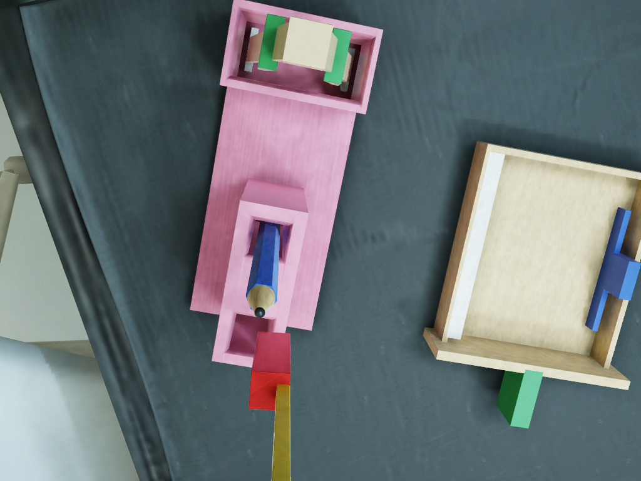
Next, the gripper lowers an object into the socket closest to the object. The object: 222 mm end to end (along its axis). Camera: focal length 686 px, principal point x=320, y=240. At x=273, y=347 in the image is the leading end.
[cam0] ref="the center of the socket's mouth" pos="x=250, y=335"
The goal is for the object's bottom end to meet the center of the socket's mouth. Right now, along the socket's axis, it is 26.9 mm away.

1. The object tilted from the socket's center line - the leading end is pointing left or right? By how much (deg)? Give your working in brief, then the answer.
Leading end at x=273, y=347
50 mm back along its center line: x=270, y=382
If it were straight, that would be at x=270, y=394
The difference has a component of 1.7 px left
At about 2.54 px/mm, that's 1.7 / 2.54 = 0.7 mm
Its back end leans asin(0.7 / 50) = 1° that way, so its leading end points right
Answer: 1° right

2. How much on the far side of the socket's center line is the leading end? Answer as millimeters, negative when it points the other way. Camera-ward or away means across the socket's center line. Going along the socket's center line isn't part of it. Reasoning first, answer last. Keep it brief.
Leading end at x=273, y=347, socket at x=250, y=335
Gap along the axis ≈ 26.9 mm
Pushed straight in, it lands at x=274, y=328
Its miss has a component of 9.2 px toward the camera
Scale that way ≈ 1.88 px/mm
Offset = 9.2 / 1.88 = 4.9 mm
Answer: -4.9

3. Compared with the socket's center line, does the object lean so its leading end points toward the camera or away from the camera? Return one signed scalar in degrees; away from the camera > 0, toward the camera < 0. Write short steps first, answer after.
Leading end at x=273, y=347
50 mm back along its center line: x=270, y=382
If it were straight, that would be at x=270, y=394
The difference has a component of 11.2 px toward the camera
At about 2.37 px/mm, that's 11.2 / 2.37 = 4.7 mm
Its back end leans asin(4.7 / 50) = 5° that way, so its leading end points away from the camera
Answer: 5

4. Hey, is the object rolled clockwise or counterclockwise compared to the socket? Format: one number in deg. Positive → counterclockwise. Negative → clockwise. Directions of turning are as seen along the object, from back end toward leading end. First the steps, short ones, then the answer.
Across its leading end, its midline runs from x=257, y=346 to x=289, y=348
Matched to the socket, that would run from x=257, y=345 to x=288, y=350
So it's rolled about 6° counterclockwise
Answer: 6
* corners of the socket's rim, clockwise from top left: x=232, y=311, x=275, y=318, x=268, y=359, x=225, y=352
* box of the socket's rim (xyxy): [225, 311, 275, 359]
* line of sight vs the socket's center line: 20°
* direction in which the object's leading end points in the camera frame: [-0.05, -0.12, 0.99]
